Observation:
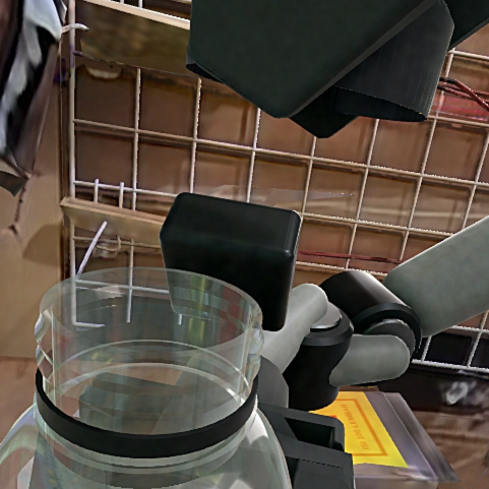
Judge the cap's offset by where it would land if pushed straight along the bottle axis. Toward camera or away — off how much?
6.6 mm away from the camera.
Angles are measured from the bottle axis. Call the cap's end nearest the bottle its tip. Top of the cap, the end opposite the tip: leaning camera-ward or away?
Away
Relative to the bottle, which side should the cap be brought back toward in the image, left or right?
Left
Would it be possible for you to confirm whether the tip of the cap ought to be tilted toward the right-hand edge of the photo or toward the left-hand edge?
It ought to be tilted toward the right-hand edge.
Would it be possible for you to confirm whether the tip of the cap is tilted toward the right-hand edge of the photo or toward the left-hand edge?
It is tilted toward the left-hand edge.
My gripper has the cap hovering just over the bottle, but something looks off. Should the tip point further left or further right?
Further right.
